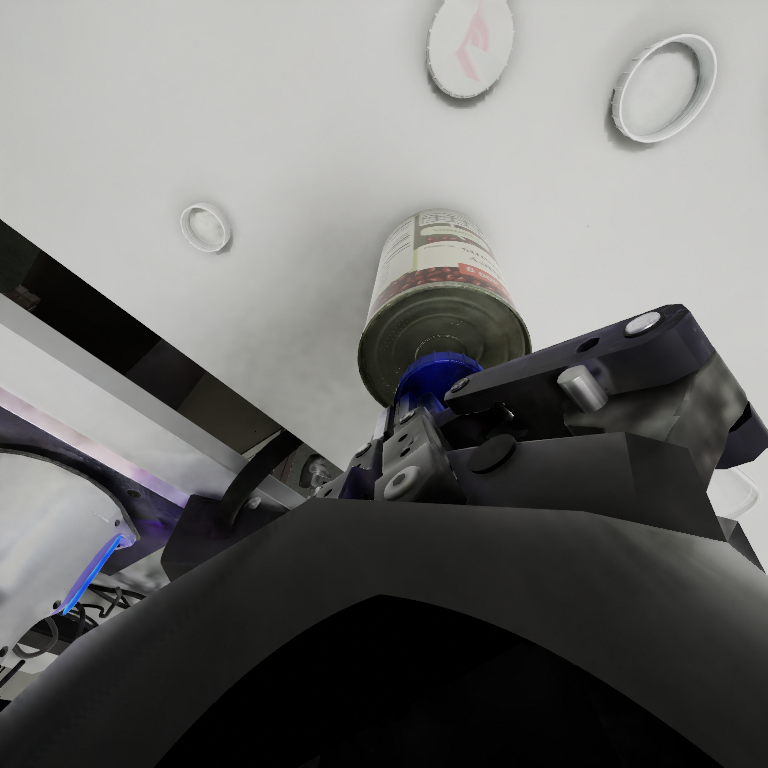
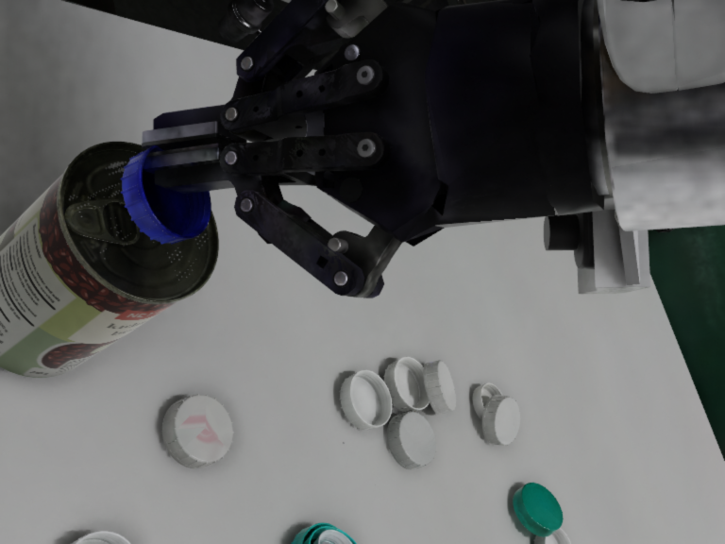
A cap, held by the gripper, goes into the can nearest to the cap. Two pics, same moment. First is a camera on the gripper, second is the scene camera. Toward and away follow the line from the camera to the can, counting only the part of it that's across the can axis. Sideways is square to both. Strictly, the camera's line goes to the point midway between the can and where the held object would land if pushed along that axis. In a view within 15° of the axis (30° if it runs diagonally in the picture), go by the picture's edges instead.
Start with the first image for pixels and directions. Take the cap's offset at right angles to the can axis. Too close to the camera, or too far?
Too far.
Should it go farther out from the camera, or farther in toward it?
Farther in toward the camera, 4 mm.
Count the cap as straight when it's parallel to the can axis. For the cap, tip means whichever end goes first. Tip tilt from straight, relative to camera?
14° away from the camera.
